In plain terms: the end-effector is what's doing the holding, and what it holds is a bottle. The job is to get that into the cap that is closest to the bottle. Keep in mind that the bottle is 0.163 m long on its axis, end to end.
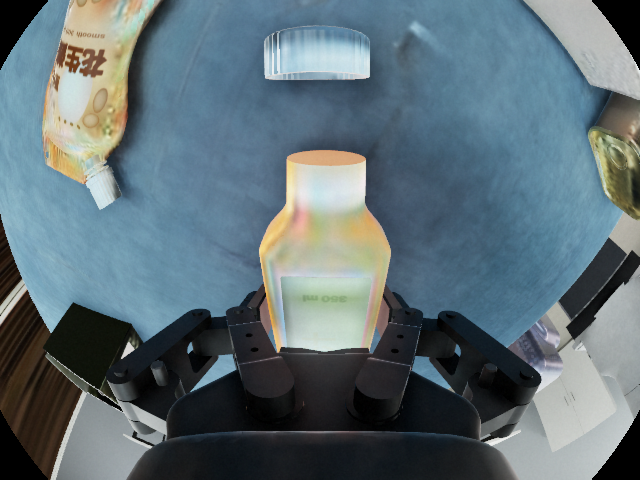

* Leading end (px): [326, 156]
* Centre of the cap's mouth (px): [317, 76]
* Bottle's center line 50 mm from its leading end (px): [324, 256]
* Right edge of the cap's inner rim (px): [365, 77]
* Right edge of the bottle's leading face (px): [365, 157]
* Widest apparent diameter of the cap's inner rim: 96 px
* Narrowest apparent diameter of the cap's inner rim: 8 px
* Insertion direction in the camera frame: [0.00, -0.84, -0.54]
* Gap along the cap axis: 34.0 mm
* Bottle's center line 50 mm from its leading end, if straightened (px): [325, 254]
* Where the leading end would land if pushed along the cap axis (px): [326, 76]
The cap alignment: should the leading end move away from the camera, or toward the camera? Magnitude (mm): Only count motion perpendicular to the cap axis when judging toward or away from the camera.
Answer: Hard to tell from this view: probably between 11.0 mm toward and 9.0 mm away. I'd look again from closer, or from another side.
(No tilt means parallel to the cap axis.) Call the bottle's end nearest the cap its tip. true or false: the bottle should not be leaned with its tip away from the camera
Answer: true
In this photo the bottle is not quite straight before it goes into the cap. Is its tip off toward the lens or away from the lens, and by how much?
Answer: Away from the lens, 2°
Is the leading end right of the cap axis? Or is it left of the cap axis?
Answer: Right
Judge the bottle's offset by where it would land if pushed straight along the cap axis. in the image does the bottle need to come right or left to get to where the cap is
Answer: left
